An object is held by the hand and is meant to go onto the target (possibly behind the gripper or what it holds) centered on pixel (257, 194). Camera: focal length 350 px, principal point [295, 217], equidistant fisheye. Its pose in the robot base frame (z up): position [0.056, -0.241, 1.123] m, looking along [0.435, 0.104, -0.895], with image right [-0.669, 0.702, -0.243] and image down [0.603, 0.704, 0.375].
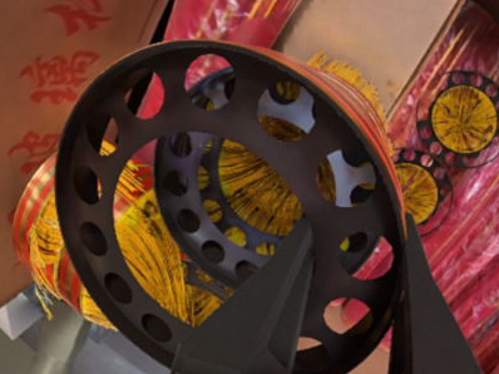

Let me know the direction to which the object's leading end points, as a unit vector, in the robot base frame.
[-0.01, -0.01, -1.00]
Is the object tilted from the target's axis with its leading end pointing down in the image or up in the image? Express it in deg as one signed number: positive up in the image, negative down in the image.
1
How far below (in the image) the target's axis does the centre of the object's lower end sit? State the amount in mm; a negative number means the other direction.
-5.4
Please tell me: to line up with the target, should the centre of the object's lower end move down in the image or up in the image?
down
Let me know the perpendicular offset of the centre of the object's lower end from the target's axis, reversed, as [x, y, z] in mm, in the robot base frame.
[7.5, 0.0, 0.0]
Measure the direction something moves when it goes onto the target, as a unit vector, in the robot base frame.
[0.00, 0.00, -1.00]
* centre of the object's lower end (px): [223, 226]
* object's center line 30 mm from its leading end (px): [192, 256]
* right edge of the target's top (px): [389, 205]
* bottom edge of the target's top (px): [263, 300]
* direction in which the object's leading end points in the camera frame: [0.24, -0.39, 0.89]
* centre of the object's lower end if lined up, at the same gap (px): [214, 235]
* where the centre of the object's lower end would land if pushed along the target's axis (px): [265, 186]
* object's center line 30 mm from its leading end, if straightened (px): [192, 255]
